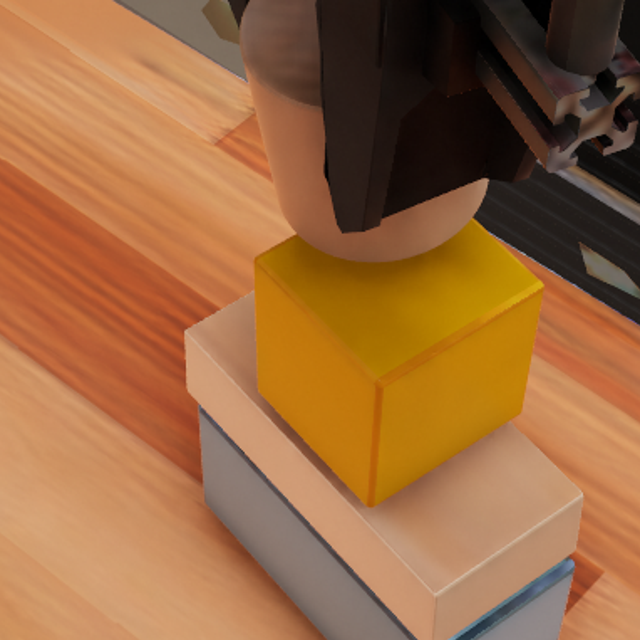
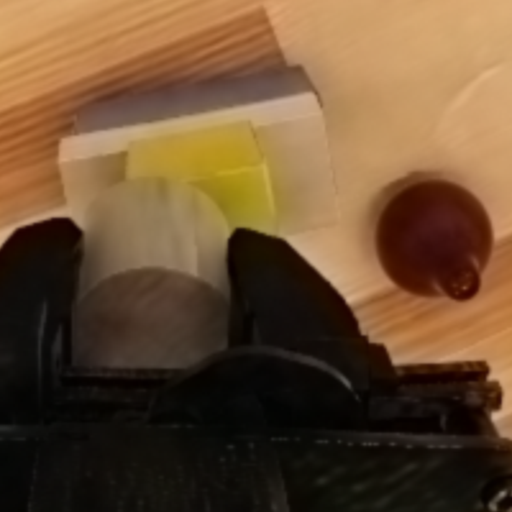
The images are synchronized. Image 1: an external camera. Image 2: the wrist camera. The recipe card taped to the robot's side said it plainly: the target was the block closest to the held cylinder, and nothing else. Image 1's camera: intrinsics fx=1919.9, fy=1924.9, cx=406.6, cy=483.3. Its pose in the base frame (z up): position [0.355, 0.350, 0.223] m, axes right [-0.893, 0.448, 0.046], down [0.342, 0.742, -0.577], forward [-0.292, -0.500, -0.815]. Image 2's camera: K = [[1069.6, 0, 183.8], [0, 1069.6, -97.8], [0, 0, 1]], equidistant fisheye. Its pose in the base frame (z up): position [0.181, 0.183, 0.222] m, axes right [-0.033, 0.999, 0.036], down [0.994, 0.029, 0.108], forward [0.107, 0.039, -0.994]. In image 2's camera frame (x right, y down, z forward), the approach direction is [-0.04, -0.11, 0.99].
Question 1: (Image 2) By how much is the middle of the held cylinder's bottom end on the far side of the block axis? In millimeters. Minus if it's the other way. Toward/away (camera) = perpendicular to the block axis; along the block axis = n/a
-4
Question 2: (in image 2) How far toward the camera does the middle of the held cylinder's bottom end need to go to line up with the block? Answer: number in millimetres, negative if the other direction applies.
-4
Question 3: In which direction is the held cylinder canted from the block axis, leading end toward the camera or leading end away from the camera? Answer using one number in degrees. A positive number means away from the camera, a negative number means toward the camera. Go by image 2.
-9
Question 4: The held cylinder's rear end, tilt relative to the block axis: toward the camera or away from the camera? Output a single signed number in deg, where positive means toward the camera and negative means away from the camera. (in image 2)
-9
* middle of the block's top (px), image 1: [399, 269]
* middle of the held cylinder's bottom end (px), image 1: [383, 179]
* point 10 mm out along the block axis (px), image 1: [402, 218]
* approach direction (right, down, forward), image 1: [-0.05, 0.58, 0.82]
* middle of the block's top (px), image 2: [209, 243]
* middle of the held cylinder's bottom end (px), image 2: [152, 239]
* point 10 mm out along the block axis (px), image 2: [212, 264]
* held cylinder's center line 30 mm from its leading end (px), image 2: [153, 336]
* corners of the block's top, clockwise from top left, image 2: [124, 188], [268, 161], [291, 293], [153, 318]
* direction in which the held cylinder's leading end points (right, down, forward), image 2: [-0.03, -0.27, 0.96]
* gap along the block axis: 5 mm
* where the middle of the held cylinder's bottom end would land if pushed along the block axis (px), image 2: [152, 228]
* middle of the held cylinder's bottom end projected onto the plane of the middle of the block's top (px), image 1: [381, 206]
